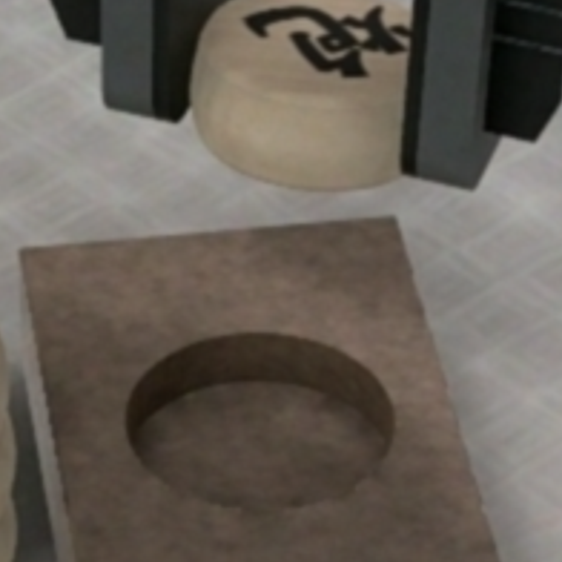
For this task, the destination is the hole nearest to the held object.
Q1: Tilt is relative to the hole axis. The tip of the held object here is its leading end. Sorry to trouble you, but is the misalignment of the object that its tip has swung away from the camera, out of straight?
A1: No
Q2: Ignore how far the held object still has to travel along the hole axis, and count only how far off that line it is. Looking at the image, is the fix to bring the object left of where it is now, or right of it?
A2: The fix is to bring it left.
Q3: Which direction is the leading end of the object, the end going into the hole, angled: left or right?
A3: left
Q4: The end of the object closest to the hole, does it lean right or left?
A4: It leans left.
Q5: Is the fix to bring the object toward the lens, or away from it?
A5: Toward the lens, 9 mm.
